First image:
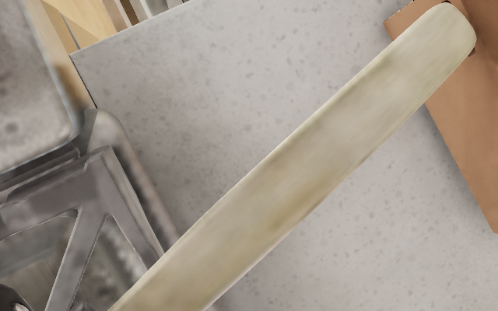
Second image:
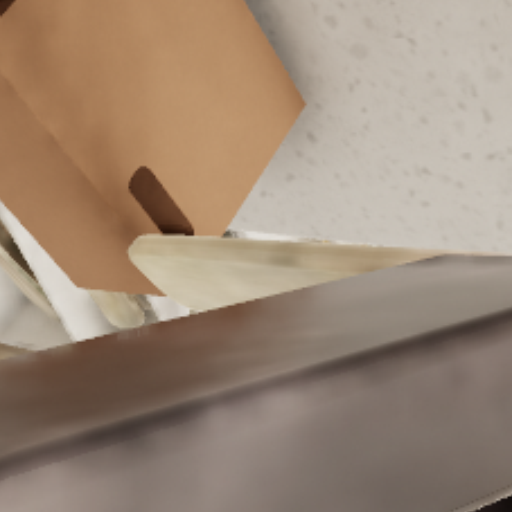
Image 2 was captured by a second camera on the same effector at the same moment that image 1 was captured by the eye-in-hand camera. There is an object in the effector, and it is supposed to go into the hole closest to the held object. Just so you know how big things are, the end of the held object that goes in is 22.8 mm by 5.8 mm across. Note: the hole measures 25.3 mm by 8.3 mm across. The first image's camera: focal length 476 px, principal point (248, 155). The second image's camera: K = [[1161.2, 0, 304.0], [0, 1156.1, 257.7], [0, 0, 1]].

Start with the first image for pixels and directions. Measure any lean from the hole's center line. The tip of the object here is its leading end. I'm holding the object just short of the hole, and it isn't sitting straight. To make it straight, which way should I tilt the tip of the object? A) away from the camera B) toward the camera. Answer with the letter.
B
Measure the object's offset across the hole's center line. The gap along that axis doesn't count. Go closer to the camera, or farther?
Farther.
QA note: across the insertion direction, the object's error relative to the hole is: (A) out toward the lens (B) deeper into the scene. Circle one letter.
A
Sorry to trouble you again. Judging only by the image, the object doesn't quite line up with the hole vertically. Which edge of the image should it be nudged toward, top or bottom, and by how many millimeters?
Bottom, 3 mm
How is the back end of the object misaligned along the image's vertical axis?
Tilted down
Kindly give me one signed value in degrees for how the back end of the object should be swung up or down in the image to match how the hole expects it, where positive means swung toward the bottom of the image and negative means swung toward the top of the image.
-13°
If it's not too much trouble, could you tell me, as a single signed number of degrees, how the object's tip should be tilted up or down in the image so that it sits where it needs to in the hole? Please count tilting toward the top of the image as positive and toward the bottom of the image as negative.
-13°
